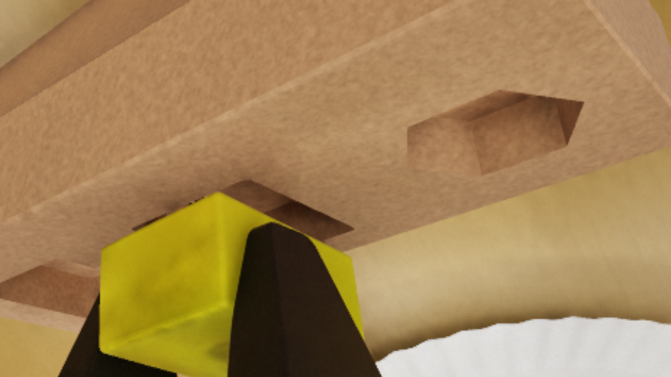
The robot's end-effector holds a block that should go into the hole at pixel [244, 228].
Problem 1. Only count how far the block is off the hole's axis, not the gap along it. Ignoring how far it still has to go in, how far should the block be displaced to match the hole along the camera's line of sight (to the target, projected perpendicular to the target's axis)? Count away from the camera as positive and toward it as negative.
+20.6 mm
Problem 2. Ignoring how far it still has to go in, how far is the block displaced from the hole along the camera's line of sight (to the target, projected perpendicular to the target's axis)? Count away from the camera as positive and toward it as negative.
-20.6 mm
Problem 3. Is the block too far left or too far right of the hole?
left
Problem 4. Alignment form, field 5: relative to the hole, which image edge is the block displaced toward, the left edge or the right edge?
Left edge
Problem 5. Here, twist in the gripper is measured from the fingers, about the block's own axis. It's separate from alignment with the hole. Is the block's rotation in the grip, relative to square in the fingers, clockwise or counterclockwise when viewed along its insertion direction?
Counterclockwise
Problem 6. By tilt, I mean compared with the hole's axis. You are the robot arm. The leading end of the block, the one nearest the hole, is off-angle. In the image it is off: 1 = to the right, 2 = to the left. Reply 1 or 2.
1
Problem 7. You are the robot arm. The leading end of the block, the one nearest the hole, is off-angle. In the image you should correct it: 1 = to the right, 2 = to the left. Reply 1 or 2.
2
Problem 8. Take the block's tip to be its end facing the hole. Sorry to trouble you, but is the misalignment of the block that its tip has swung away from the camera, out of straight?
Yes
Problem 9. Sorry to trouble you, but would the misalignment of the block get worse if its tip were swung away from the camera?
Yes
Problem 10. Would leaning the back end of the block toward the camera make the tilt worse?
Yes
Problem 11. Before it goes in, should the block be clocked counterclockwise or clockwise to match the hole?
clockwise
